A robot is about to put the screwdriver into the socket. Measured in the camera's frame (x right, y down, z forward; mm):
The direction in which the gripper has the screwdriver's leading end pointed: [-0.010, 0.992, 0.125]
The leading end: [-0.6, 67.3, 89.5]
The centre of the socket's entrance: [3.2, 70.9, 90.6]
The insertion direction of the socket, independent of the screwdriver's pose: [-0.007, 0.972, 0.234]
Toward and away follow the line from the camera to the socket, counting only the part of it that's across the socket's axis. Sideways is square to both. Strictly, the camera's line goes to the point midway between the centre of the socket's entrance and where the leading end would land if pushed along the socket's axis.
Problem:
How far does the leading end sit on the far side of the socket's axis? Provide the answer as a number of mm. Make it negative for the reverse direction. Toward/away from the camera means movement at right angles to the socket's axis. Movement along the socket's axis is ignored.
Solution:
0
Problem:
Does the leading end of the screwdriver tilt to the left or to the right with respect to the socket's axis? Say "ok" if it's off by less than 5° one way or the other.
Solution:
ok
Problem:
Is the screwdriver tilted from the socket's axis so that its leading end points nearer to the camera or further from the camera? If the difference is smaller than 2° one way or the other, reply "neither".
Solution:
nearer
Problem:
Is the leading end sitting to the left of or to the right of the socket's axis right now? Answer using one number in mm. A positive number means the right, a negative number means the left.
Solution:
-4
